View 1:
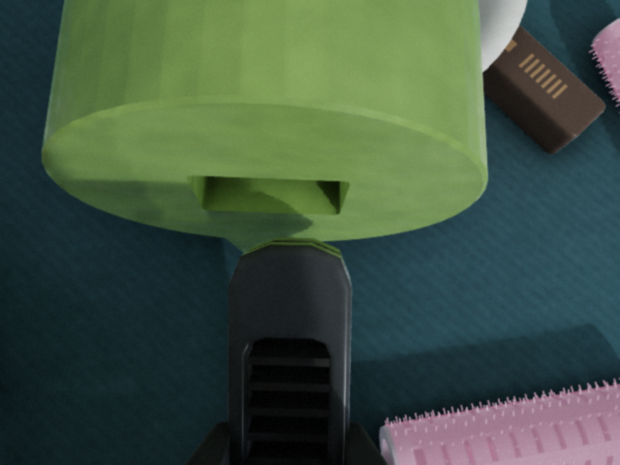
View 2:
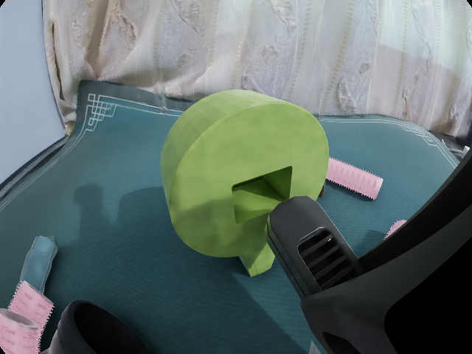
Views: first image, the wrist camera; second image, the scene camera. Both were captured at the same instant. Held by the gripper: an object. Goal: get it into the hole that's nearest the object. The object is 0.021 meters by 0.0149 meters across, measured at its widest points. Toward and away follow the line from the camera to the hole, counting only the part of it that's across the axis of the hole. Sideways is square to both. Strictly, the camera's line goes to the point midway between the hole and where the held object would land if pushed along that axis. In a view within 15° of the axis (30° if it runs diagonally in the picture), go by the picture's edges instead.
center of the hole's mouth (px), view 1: [270, 197]
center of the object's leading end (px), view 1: [293, 241]
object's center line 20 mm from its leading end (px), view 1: [291, 349]
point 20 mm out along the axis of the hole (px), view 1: [265, 311]
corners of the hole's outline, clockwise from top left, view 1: [184, 175], [351, 181], [339, 215], [203, 210]
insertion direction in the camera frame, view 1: [0.03, -0.97, 0.23]
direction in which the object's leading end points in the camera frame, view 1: [0.02, -1.00, -0.08]
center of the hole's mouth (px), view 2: [264, 195]
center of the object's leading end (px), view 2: [282, 208]
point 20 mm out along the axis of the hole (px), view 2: [294, 228]
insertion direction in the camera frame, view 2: [-0.41, -0.49, 0.77]
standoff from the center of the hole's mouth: 7 mm
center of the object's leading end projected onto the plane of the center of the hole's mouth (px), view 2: [273, 198]
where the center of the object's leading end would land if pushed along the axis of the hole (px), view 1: [294, 203]
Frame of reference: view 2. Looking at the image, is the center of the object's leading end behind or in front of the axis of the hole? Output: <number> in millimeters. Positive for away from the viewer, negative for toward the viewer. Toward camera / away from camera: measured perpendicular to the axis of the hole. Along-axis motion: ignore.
5
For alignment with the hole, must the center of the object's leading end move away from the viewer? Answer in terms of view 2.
no
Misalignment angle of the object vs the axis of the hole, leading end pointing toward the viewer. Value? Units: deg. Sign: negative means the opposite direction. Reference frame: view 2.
16.2
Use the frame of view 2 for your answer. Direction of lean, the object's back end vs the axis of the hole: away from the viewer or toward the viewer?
away
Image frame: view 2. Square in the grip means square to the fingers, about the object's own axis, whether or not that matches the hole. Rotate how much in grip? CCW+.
-3.2°
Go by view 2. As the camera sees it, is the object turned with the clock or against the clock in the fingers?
against
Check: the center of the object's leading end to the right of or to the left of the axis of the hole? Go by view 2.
right
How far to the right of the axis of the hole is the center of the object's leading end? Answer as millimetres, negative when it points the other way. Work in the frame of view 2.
2
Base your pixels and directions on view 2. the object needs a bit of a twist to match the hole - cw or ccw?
cw
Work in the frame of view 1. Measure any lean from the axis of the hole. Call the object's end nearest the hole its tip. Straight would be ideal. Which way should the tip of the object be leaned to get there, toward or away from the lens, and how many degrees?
Away from the lens, 18.2°
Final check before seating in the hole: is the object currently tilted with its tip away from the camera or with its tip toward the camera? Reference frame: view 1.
It is tilted with its tip 18.2° toward the camera.
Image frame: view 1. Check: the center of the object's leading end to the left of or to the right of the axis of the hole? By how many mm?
4 mm right
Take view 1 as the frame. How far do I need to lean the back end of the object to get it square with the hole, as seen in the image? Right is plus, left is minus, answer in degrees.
-1.6°
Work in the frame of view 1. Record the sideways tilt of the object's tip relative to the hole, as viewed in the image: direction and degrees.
Left, 1.6°
